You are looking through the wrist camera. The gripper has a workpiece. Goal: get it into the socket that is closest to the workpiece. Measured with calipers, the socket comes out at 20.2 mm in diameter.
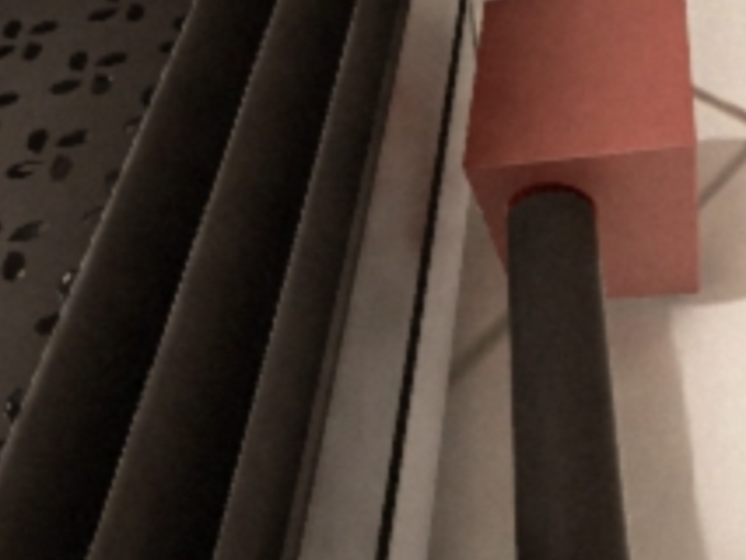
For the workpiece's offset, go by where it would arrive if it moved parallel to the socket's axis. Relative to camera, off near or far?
Near
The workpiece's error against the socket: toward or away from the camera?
Toward
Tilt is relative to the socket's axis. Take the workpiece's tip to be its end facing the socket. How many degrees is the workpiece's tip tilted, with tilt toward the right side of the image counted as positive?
-5.4°
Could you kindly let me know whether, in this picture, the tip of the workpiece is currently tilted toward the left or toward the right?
The tip is tilted toward the left.
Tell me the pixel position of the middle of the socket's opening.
[551, 214]
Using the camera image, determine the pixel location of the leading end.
[550, 220]
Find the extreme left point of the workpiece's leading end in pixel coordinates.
[505, 221]
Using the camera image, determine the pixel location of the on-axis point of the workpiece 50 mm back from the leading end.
[566, 448]
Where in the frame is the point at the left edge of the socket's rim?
[504, 212]
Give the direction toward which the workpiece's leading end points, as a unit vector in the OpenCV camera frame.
[-0.03, -0.87, 0.49]
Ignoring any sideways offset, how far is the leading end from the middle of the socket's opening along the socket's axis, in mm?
5.3 mm
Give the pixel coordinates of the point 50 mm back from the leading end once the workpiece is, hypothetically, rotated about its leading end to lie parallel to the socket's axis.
[539, 446]
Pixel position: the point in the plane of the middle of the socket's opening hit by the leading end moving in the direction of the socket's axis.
[551, 200]
